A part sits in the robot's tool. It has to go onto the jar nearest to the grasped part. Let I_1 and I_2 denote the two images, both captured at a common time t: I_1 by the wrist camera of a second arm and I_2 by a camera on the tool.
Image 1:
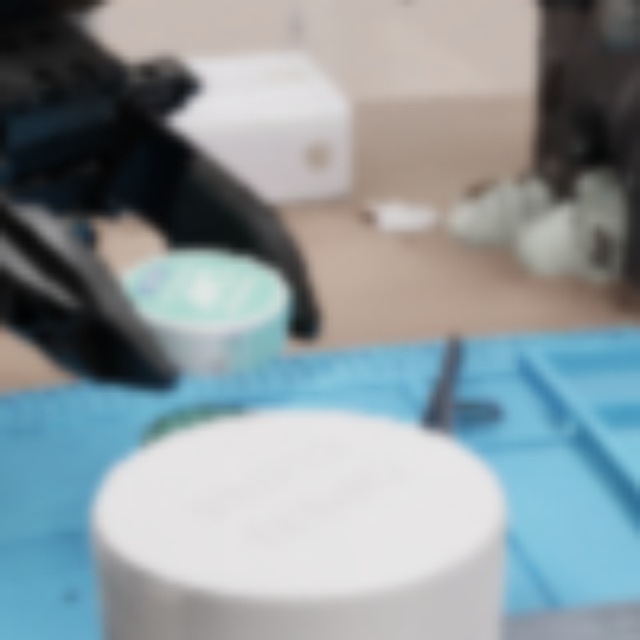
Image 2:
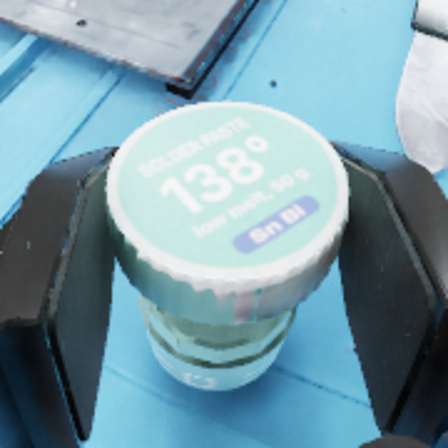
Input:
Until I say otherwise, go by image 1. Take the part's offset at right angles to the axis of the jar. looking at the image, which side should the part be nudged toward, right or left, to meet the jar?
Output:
right
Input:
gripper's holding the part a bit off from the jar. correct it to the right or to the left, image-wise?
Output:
to the right
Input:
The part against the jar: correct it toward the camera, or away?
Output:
toward the camera
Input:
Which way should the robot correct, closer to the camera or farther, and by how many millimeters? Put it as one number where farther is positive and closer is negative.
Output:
-2.0 mm
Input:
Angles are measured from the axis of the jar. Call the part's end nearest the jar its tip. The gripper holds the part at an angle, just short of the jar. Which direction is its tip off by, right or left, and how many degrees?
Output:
Left, 5 degrees
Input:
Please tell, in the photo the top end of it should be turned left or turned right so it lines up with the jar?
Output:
left
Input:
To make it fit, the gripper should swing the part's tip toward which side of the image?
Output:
Right
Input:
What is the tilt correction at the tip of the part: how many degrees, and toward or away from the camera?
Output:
7° toward the camera
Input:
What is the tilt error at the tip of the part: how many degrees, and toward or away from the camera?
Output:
7° away from the camera
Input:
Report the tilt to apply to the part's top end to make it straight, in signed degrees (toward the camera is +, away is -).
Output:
-7°
